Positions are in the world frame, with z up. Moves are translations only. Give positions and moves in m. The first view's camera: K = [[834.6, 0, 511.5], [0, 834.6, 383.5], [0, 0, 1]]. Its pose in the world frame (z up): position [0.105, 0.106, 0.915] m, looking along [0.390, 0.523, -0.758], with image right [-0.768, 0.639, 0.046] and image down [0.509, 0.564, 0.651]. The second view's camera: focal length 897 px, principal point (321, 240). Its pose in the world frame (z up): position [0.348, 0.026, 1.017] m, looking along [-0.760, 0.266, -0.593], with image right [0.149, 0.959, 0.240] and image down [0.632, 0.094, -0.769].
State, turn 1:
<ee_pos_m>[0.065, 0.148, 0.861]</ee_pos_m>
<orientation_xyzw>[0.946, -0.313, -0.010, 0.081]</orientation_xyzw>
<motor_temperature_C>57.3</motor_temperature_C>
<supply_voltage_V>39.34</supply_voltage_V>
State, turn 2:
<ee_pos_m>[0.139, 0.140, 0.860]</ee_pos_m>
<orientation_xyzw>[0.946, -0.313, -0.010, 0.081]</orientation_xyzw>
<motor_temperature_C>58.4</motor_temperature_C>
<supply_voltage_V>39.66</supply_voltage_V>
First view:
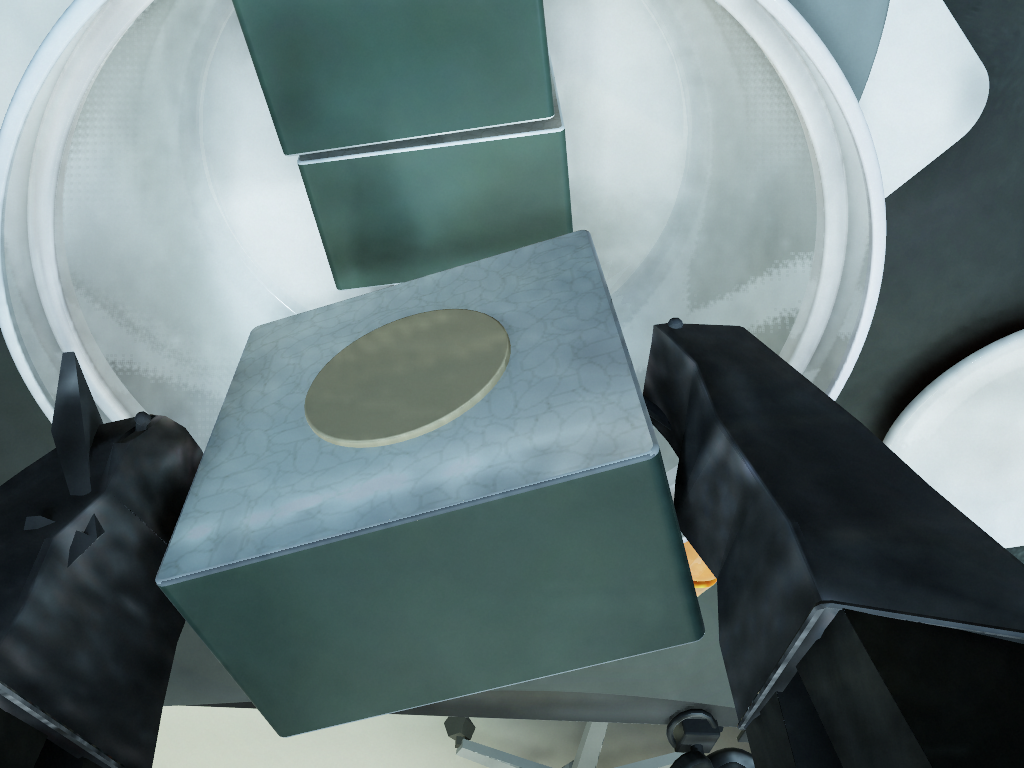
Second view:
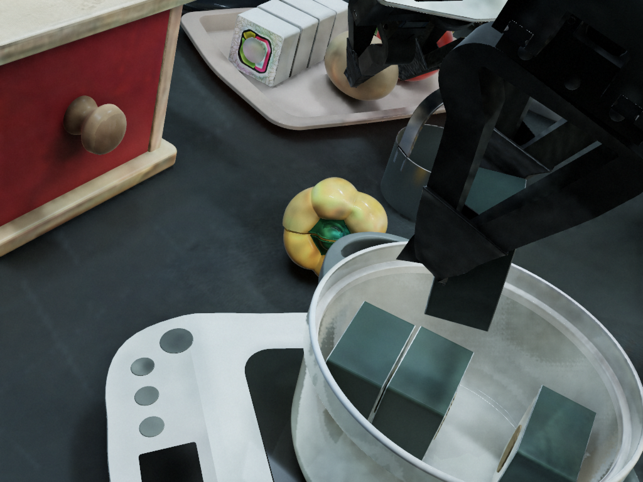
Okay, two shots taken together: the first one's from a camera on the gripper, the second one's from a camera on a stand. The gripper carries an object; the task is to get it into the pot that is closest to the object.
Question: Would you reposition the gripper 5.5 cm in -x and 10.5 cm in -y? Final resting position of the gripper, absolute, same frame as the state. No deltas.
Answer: [0.084, 0.035, 0.860]

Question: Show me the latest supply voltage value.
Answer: 39.66 V

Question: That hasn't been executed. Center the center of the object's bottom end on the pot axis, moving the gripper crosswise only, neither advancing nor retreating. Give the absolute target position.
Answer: [0.148, 0.150, 0.860]

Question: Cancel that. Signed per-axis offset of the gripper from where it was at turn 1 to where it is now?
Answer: [0.074, -0.008, -0.001]
